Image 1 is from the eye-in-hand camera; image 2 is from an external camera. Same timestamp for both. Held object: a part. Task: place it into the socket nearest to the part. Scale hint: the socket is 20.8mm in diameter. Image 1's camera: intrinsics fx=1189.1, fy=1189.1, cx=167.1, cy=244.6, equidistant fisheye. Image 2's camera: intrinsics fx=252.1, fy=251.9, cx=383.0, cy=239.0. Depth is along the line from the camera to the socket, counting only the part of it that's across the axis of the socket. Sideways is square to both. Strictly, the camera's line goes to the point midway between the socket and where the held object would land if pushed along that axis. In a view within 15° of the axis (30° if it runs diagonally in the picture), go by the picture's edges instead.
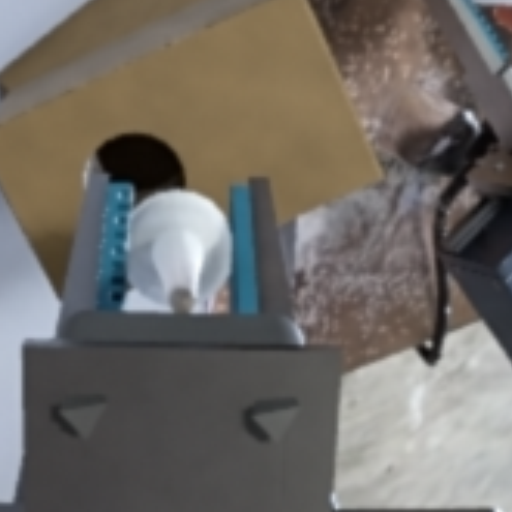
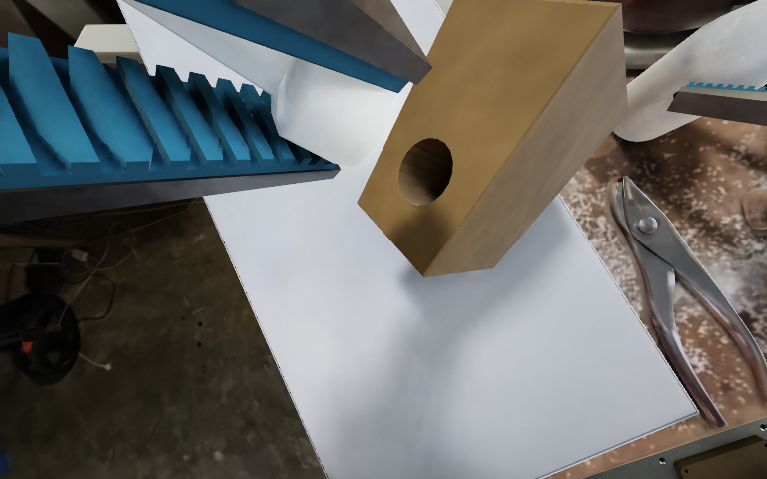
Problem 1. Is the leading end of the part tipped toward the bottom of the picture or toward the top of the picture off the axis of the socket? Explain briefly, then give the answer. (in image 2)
Leading end at (361, 121)
20 mm back along its center line: (254, 52)
If it were straight, that would be at (254, 70)
The difference has a component of 19.5 px toward the top of the picture
At about 7.67 px/mm, that's 19.5 / 7.67 = 2.5 mm
Its back end leans asin(2.5 / 20) = 7° that way, so its leading end points toward the bottom of the picture
Answer: down
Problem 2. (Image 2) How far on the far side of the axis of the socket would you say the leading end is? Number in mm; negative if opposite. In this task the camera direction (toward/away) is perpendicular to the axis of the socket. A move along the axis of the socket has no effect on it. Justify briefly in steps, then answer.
Image 2: leading end at (361, 121), socket at (423, 171)
Image 1: leading end at (176, 244), socket at (135, 182)
Let g be the gap along the axis, d the offset away from image 2's camera, and s the offset downward in image 2
s ≈ -5.4 mm
In image 2 it looks 15.0 mm out along the axis: 0.63 g + 0.77 d + 0.04 s = 15.0
In image 1 it looks 9.8 mm out along the axis: 0.25 g - 0.7 d + 0.67 s = 9.8
Solving: g = 33.1 mm, d = -7.3 mm
Answer: -7.3
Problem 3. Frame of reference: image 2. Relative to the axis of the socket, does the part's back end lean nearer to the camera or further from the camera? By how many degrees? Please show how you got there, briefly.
If it were straight, the part would be seen about 55° from end-on
It's seen about 65° from end-on
Its back end leans 65 - 55 = 10° further from the camera, so its leading end points nearer to the camera
Answer: further, 10 deg
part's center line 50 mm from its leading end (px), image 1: (180, 279)
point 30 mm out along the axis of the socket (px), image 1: (128, 223)
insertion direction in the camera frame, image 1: [0.01, -0.30, 0.95]
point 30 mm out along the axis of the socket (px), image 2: (346, 143)
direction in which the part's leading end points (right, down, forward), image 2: [0.74, 0.22, 0.63]
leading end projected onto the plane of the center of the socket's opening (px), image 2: (449, 161)
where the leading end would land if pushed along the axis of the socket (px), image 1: (177, 196)
